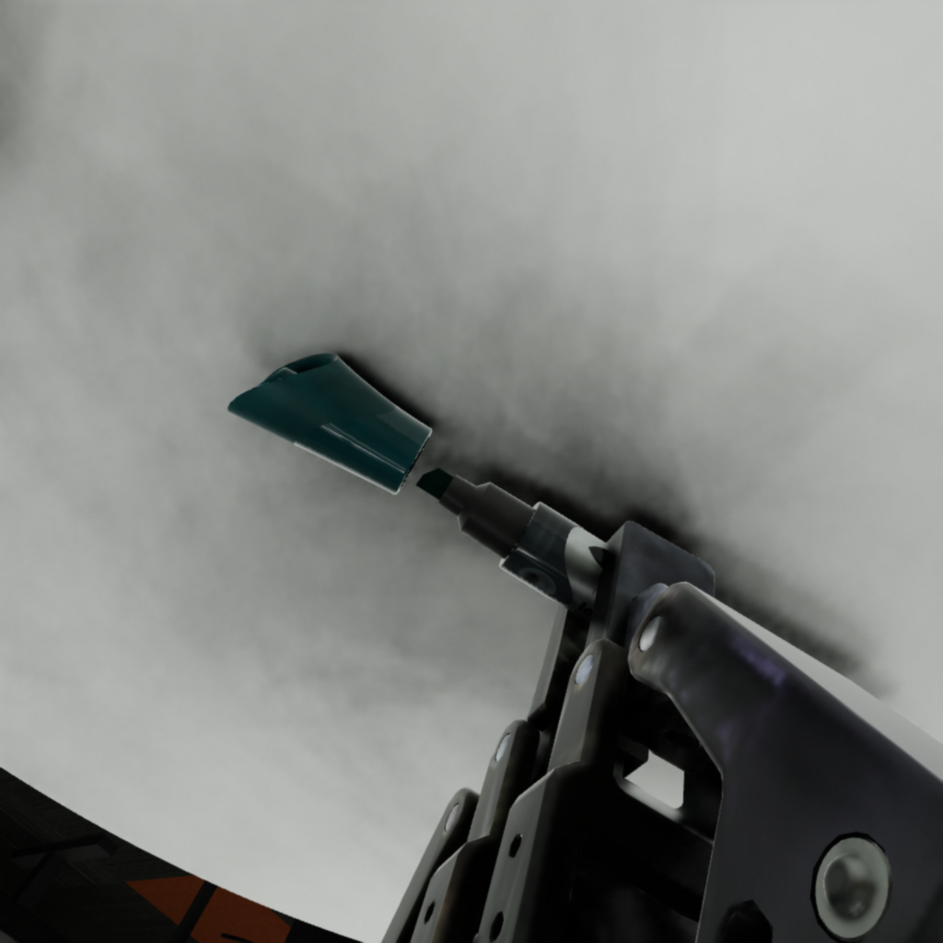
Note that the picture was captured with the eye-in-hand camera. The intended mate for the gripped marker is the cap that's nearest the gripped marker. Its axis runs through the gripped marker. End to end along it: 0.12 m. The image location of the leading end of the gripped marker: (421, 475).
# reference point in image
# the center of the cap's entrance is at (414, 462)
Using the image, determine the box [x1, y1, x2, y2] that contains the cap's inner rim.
[399, 435, 429, 489]

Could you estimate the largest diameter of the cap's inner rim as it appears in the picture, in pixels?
62

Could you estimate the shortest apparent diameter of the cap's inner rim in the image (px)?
2

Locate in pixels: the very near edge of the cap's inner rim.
(413, 461)

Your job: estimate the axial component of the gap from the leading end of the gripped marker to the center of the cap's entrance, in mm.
2.8

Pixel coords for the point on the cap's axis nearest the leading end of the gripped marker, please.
(425, 468)

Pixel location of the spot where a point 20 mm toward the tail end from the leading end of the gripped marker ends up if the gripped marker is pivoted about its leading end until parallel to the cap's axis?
(502, 521)

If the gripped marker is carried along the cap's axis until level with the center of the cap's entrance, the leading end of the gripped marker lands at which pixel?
(410, 469)

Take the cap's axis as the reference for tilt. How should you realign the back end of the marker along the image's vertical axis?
Tilt it up

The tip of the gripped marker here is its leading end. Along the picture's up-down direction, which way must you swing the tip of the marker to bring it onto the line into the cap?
Downward

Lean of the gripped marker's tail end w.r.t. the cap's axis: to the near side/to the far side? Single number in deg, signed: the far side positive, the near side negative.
-3

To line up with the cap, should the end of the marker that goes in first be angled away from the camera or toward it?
toward

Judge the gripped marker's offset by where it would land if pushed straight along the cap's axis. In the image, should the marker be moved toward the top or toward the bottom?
Top

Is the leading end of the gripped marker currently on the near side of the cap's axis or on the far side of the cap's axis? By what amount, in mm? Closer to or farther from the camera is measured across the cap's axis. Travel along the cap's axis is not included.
Can't tell exactly from this view: somewhere between 27.0 mm to the near side and 1.0 mm to the far side. I'd look again from closer, or from another side.
